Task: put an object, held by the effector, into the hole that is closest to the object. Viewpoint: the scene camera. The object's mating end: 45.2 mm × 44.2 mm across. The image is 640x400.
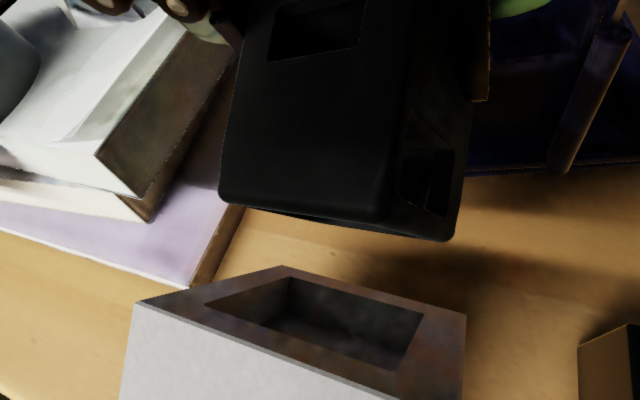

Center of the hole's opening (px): (326, 309)
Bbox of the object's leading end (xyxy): [212, 200, 452, 244]
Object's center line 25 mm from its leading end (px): (355, 126)
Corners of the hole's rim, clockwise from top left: (200, 304), (289, 276), (424, 313), (395, 373)
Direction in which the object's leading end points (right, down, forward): [-0.17, 0.98, -0.09]

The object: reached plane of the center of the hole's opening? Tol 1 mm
No
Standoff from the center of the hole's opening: 24 mm
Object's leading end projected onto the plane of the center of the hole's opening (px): (322, 318)

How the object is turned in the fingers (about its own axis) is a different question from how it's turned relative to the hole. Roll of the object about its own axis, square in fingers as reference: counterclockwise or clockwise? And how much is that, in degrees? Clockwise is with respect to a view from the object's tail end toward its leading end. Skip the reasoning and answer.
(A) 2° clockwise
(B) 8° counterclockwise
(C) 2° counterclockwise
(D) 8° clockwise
D

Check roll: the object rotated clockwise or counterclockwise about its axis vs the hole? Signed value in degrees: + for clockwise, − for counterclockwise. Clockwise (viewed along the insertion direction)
13

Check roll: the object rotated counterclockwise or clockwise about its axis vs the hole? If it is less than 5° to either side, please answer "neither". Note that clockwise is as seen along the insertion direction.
Clockwise

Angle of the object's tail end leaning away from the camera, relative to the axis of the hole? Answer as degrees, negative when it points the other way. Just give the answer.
6

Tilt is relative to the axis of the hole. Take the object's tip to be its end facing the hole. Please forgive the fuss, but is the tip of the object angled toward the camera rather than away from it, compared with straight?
Yes

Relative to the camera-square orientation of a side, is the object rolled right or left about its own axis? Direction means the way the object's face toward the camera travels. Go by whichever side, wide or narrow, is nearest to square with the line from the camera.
Left

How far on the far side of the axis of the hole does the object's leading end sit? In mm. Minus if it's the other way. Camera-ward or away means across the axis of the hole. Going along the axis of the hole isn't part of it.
-7

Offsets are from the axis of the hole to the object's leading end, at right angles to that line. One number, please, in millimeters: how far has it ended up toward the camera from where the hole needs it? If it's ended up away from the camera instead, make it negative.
+7 mm
